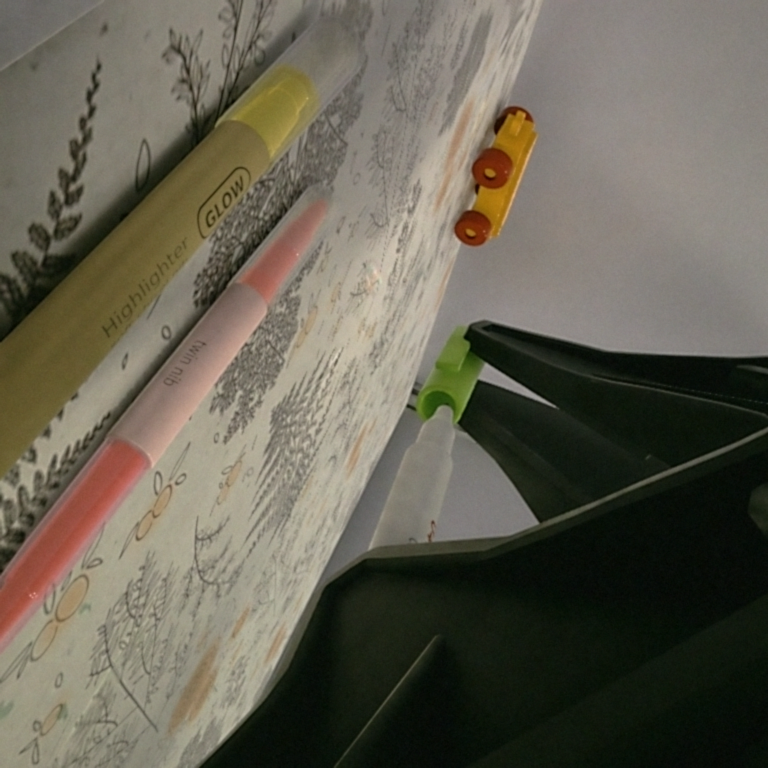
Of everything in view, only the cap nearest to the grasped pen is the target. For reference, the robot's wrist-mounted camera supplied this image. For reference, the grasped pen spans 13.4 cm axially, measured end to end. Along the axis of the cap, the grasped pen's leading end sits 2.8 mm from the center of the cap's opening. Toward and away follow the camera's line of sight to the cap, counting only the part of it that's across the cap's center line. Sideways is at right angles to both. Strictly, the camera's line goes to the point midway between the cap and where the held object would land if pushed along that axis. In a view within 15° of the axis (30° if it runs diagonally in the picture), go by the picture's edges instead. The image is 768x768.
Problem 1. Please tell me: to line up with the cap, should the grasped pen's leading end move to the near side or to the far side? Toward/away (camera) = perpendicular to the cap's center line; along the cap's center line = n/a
far side
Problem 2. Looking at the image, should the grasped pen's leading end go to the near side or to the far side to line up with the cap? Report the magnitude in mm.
far side, 3.1 mm
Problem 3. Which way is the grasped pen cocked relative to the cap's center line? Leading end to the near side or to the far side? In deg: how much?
near side, 7°
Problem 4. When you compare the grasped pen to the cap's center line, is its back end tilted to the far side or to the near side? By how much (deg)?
far side, 7°
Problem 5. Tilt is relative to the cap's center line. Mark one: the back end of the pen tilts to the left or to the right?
right
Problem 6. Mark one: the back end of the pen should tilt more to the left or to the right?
left
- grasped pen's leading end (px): [447, 403]
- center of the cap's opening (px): [438, 407]
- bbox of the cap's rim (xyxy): [421, 390, 456, 423]
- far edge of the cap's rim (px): [431, 421]
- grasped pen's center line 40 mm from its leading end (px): [411, 511]
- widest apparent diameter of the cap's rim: 35 px
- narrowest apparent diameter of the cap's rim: 32 px
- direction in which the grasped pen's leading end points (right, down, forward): [0.24, -0.48, 0.84]
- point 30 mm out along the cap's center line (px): [409, 464]
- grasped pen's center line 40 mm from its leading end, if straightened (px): [407, 486]
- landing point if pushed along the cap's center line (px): [449, 399]
